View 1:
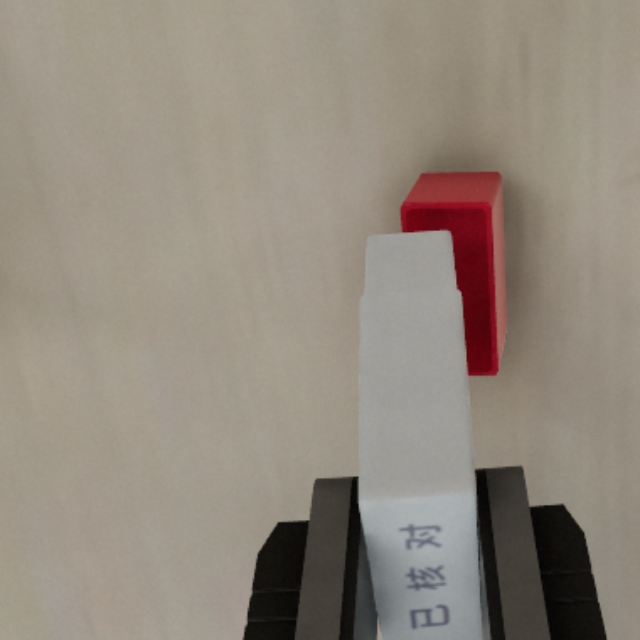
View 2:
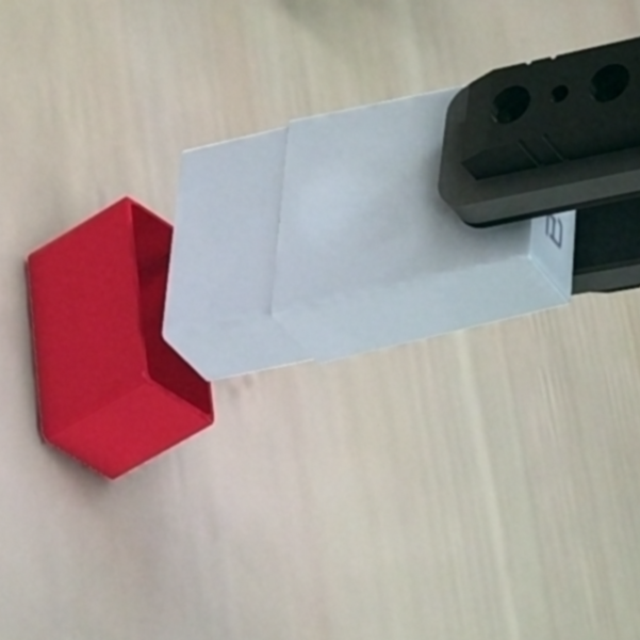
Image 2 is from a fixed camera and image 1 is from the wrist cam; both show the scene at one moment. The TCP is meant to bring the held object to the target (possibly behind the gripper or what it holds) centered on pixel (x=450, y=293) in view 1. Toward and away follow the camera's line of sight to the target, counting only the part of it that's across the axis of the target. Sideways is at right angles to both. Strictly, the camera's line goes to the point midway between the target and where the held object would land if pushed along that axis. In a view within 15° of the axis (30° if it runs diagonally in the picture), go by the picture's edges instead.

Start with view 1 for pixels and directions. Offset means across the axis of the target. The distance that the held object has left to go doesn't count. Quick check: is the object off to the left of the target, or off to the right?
It's off to the left.

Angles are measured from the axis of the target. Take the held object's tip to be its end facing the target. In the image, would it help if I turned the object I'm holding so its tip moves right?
Yes

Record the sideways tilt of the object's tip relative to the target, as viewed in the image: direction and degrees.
Left, 14°

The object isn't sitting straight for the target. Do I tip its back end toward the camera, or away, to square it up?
Toward

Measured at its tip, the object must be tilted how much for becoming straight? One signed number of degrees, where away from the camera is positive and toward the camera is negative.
+7°
